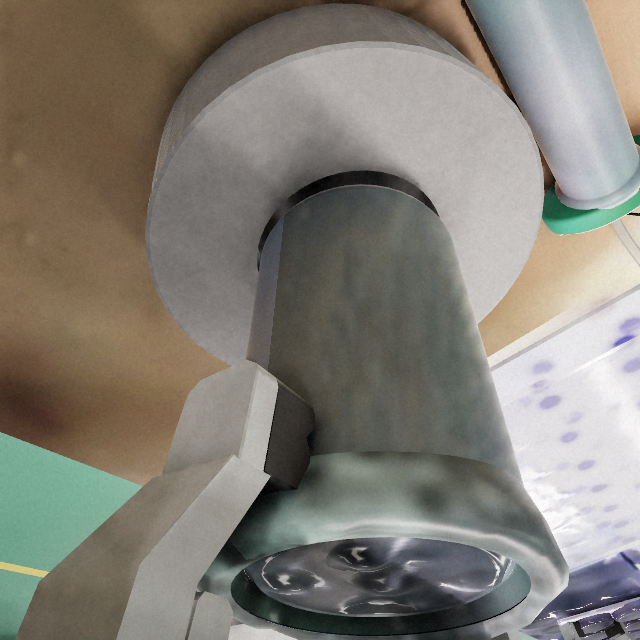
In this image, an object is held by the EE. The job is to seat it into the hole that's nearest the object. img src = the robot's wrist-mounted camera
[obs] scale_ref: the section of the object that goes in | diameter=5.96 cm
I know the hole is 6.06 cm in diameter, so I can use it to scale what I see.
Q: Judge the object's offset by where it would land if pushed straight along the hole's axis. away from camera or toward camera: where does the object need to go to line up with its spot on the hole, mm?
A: away from camera, 1.3 mm
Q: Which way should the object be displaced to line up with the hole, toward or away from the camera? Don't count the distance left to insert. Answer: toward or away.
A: away
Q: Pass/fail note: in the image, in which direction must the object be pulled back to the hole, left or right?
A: Left
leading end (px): (356, 264)
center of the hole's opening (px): (351, 257)
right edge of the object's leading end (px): (450, 243)
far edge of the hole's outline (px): (371, 320)
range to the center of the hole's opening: 16.7 cm
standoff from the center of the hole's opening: 0.0060 m
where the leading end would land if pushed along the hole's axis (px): (353, 253)
